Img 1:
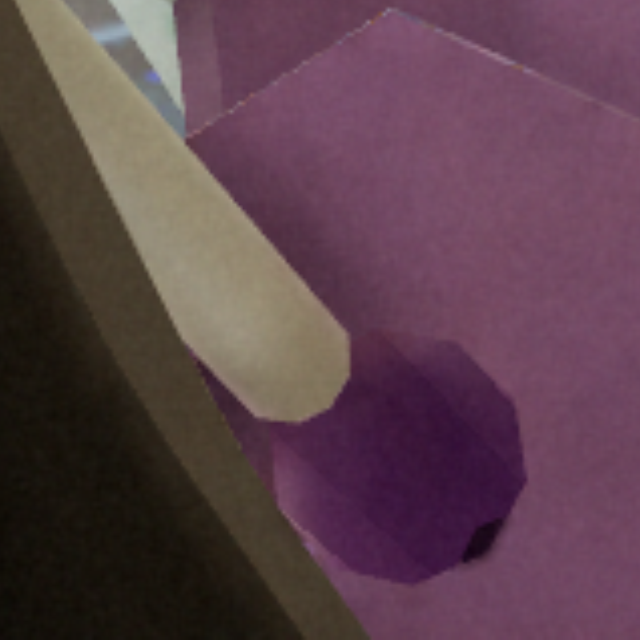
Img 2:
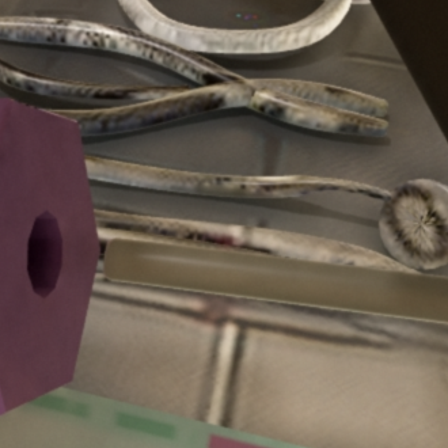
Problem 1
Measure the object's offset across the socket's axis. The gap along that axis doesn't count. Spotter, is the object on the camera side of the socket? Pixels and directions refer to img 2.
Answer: No

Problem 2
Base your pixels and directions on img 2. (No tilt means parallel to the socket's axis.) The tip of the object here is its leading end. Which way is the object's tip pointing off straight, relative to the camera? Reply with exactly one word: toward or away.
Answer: toward

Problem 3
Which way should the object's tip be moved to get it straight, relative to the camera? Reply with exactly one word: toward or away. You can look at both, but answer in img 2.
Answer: away

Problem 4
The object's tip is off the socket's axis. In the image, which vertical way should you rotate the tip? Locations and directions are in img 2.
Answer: Down
